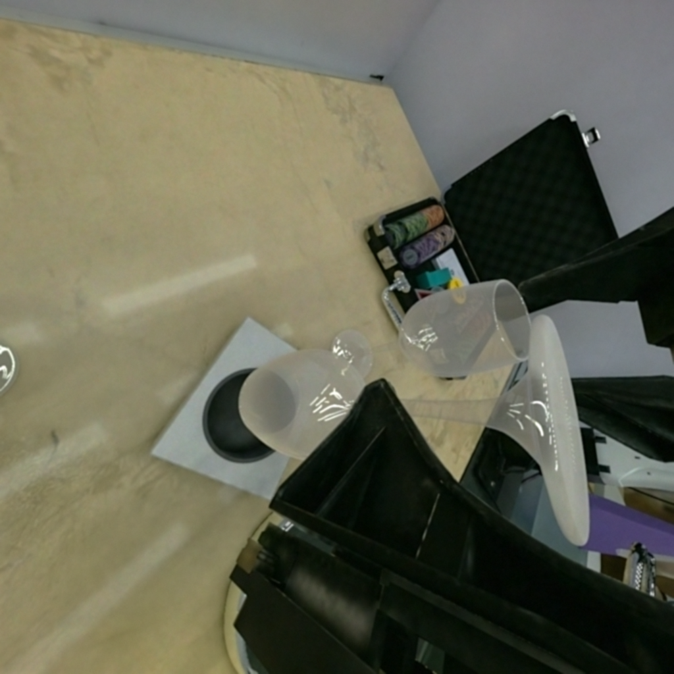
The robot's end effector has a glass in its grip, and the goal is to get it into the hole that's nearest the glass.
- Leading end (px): [272, 399]
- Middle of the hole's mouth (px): [253, 413]
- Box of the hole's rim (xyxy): [207, 371, 292, 458]
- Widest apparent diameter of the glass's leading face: 73 px
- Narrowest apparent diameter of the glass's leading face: 62 px
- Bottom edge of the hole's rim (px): [245, 459]
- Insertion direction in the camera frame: [-0.56, 0.19, 0.81]
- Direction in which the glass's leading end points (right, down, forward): [-0.69, 0.15, 0.71]

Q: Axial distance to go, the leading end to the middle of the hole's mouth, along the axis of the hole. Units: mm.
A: Can't tell exactly from this far: probably 0 to 16 mm. A closer look would help.
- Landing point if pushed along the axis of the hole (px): [269, 399]

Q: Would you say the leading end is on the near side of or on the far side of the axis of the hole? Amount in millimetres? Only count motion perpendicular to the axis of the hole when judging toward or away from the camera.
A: Far side, 12.0 mm

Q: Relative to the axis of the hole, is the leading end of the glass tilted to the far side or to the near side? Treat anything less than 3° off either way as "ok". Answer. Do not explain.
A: Near side

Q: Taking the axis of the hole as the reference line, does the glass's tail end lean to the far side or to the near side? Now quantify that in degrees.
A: Far side, 9.4°

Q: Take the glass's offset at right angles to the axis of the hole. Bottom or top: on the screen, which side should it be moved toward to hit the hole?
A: bottom

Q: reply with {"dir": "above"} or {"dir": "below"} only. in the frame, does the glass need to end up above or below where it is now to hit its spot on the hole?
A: {"dir": "below"}
